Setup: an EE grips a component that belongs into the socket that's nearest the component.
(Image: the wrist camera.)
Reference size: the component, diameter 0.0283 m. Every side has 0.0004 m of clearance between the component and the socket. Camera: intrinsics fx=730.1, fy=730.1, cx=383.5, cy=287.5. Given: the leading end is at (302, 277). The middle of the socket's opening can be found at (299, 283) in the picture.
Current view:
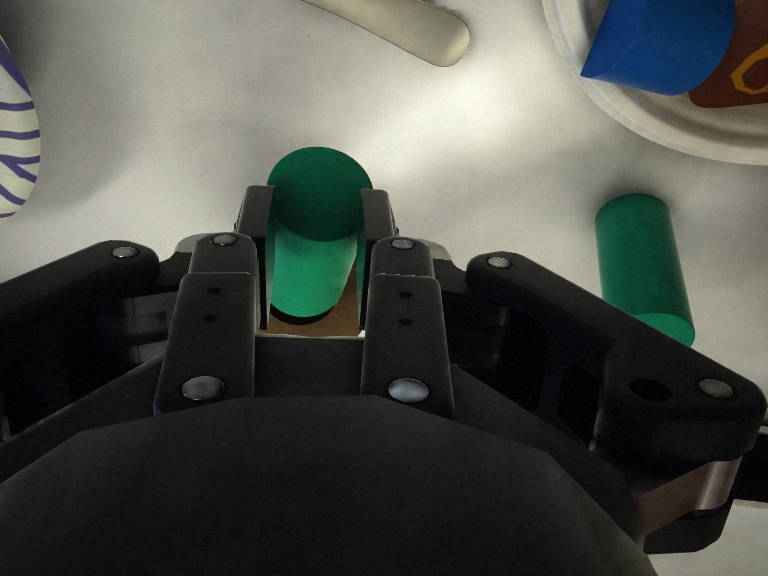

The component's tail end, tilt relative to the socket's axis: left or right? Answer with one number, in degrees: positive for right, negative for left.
1
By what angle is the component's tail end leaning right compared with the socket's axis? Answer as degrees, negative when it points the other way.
1
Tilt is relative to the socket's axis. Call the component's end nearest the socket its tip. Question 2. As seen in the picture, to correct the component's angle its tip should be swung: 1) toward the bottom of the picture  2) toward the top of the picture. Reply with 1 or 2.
2
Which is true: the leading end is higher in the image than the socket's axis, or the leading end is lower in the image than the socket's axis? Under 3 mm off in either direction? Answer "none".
none
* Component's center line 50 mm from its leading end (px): (317, 207)
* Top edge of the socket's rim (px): (300, 242)
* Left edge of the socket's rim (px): (257, 282)
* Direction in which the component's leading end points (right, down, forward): [-0.18, 0.36, 0.91]
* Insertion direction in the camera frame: [-0.17, 0.15, 0.97]
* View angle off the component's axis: 23°
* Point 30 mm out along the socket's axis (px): (305, 267)
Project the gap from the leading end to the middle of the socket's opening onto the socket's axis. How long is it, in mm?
Hard to tell from nearly end-on: roughly 1 to 27 mm. A look from the side would settle it.
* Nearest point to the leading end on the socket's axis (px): (301, 278)
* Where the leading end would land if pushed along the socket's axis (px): (300, 282)
